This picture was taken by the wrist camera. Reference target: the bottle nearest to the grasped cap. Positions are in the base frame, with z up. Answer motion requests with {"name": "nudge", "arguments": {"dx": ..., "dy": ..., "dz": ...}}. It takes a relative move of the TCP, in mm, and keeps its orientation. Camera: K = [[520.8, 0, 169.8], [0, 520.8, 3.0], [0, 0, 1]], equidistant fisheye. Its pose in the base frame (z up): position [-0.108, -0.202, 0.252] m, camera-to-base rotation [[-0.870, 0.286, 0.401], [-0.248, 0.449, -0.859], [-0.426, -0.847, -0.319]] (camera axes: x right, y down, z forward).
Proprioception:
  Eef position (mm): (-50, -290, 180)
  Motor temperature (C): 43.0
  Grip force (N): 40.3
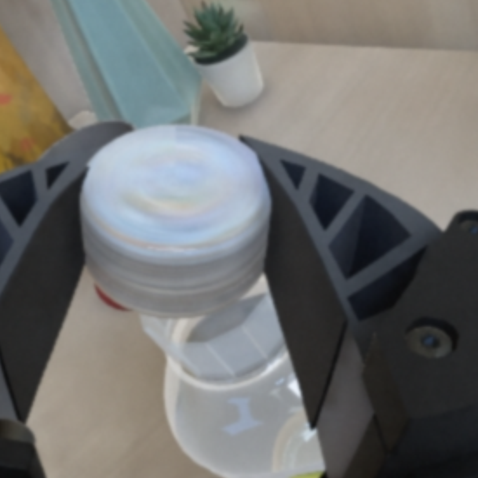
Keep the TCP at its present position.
{"name": "nudge", "arguments": {"dx": 0, "dy": 0, "dz": 0}}
